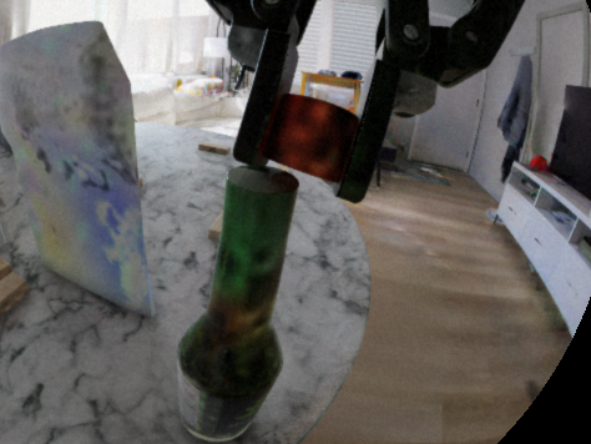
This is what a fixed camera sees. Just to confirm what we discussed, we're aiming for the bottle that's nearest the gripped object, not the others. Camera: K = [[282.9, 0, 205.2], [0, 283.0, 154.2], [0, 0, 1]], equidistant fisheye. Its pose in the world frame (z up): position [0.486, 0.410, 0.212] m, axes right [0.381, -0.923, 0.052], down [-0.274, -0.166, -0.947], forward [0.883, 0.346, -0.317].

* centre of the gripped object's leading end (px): (302, 168)
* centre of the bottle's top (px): (263, 177)
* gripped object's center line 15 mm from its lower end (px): (318, 118)
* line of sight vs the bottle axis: 68°
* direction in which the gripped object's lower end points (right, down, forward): [-0.29, 0.95, 0.13]
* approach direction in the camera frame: [-0.05, 0.95, 0.32]
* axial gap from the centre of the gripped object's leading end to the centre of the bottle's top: 4 mm
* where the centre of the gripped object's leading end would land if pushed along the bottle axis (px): (300, 181)
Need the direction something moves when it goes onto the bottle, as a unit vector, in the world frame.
[0.00, 0.00, -1.00]
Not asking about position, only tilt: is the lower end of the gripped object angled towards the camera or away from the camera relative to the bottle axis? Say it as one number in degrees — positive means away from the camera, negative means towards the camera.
-15
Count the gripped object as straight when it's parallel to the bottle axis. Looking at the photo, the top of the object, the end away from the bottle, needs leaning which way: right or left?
left
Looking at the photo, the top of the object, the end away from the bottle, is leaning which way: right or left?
right
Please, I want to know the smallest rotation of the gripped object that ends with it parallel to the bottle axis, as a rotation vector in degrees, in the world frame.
[-9, -15, 0]
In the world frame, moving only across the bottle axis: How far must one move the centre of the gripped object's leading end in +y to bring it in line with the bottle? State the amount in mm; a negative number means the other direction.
+11
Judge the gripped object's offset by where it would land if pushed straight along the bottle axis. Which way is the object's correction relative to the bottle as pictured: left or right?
Left
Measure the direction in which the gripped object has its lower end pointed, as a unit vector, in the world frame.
[-0.26, 0.16, -0.95]
